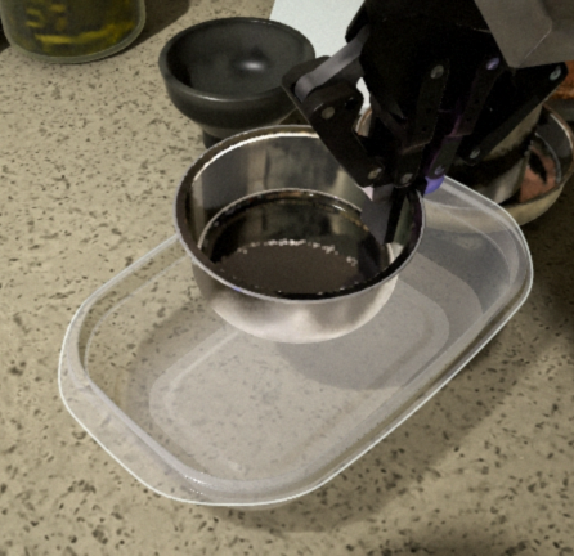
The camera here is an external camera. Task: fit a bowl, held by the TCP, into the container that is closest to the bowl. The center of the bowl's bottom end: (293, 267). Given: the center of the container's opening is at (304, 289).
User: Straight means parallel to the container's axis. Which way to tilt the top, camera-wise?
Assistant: Away from the camera.

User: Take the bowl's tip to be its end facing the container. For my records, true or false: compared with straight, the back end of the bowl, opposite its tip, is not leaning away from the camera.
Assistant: True

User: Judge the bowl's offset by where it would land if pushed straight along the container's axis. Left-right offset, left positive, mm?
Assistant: 5.5 mm

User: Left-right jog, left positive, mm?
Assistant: -5.5 mm

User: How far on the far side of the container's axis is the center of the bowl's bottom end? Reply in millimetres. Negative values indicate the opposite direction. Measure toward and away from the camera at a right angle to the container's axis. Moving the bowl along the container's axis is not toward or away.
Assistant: 6.5

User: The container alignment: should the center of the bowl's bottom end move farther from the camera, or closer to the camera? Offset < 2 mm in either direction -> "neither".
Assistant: Closer

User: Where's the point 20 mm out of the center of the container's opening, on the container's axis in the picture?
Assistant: (305, 258)

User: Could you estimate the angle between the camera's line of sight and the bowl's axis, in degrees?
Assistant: 40°

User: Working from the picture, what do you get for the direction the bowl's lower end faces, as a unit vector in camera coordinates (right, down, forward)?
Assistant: [0.00, 0.63, 0.77]

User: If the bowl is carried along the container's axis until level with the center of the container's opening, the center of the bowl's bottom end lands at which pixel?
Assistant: (293, 279)
